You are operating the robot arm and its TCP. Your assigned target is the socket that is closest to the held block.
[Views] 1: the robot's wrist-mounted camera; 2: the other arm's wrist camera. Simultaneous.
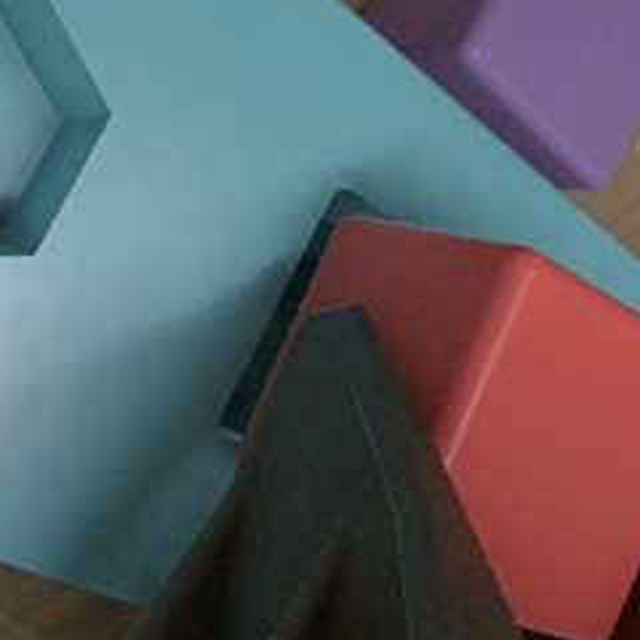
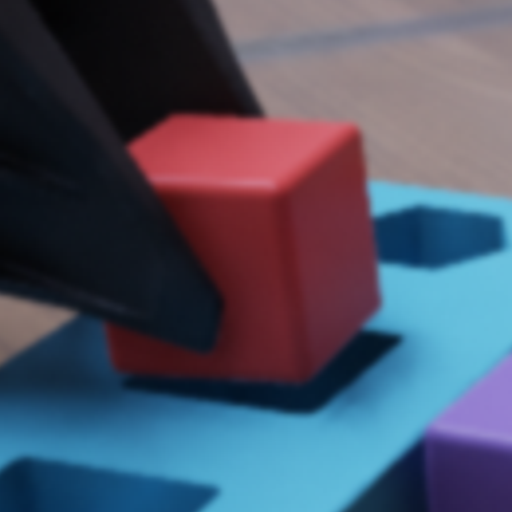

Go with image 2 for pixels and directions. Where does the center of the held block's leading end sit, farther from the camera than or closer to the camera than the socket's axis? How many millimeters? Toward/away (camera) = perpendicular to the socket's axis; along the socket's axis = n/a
Farther, 0.9 mm
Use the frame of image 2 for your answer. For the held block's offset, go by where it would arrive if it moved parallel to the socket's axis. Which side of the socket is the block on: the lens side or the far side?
the far side
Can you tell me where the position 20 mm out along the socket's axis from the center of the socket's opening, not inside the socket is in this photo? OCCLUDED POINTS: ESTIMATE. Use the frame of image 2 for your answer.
x=257, y=269
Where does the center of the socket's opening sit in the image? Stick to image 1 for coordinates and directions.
x=375, y=361
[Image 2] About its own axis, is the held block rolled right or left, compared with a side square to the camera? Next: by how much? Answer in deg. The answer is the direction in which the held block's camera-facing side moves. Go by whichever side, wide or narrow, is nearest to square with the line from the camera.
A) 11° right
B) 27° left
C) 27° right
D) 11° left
B
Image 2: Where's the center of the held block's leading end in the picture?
x=252, y=342
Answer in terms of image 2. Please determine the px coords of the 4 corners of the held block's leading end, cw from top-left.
x=109, y=376, x=201, y=301, x=386, y=310, x=308, y=388
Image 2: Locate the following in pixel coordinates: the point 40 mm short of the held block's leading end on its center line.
x=224, y=153
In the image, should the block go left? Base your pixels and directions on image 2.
No
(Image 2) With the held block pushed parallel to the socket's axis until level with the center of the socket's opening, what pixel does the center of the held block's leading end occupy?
x=254, y=359
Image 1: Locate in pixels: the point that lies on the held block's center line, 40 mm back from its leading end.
x=566, y=464
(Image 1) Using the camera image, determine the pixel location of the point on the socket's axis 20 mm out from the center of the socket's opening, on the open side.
x=454, y=387
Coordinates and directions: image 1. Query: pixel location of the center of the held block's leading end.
x=384, y=380
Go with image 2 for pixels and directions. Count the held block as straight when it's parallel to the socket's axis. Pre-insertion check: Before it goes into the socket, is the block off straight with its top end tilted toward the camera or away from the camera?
Its top end is tilted 2° away from the camera.
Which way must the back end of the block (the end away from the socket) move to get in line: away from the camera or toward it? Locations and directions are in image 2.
Toward it
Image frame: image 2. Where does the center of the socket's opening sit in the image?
x=266, y=360
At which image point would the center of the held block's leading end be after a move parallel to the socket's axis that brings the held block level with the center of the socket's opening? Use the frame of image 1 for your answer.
x=370, y=376
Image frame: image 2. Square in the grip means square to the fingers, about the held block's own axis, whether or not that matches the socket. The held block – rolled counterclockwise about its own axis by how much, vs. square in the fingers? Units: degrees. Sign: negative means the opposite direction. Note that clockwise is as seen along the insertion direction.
2
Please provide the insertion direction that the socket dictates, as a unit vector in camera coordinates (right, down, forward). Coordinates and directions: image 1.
[-0.52, -0.15, 0.84]
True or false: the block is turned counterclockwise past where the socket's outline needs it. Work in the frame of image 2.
True
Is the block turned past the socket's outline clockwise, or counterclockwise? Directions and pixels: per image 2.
counterclockwise
